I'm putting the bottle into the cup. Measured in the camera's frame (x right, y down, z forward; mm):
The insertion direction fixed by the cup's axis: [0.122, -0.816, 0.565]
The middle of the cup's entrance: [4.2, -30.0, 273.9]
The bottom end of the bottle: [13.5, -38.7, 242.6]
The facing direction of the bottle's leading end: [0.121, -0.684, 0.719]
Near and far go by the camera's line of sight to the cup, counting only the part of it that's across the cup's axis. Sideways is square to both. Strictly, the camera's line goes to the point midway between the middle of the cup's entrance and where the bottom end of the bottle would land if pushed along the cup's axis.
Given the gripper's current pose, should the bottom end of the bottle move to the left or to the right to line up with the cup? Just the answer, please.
Left
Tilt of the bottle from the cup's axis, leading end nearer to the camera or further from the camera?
Further
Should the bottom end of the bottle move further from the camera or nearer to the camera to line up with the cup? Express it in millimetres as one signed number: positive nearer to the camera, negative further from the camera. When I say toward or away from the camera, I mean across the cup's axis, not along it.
-31.3
